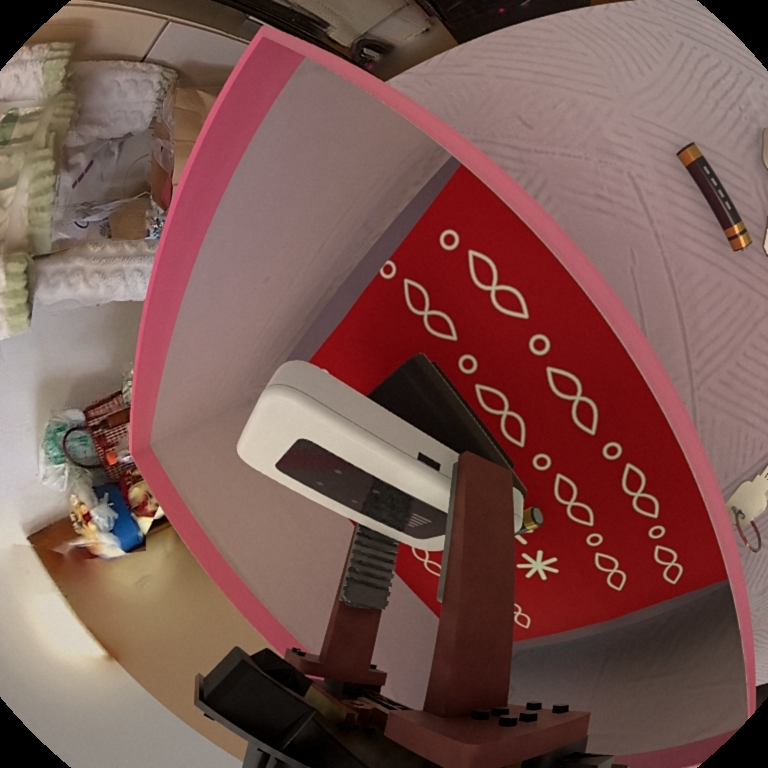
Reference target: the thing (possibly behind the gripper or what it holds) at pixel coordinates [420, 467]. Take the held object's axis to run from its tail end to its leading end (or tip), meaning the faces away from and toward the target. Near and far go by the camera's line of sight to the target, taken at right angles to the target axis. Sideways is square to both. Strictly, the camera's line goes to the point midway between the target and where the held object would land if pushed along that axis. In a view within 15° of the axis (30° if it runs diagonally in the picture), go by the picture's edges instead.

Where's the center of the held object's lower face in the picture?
(383, 465)
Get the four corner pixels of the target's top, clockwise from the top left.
(333, 423), (403, 361), (519, 513), (431, 546)
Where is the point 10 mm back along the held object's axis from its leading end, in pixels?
(375, 489)
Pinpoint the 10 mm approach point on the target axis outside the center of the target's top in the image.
(409, 479)
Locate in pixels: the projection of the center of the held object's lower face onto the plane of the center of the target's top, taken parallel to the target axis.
(415, 434)
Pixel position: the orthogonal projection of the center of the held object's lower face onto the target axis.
(390, 501)
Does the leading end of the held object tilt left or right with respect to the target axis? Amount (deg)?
left, 24 deg
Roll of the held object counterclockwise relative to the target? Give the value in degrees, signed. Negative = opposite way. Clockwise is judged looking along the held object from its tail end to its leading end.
2
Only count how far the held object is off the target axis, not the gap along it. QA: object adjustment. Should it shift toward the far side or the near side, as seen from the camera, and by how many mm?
Far side, 11.4 mm
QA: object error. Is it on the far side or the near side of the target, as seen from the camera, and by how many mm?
Near side, 11.4 mm
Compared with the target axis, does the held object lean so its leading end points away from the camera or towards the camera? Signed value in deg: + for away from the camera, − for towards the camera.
-15
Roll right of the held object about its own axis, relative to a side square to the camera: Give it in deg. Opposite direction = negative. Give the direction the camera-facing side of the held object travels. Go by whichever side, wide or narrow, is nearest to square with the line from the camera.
24
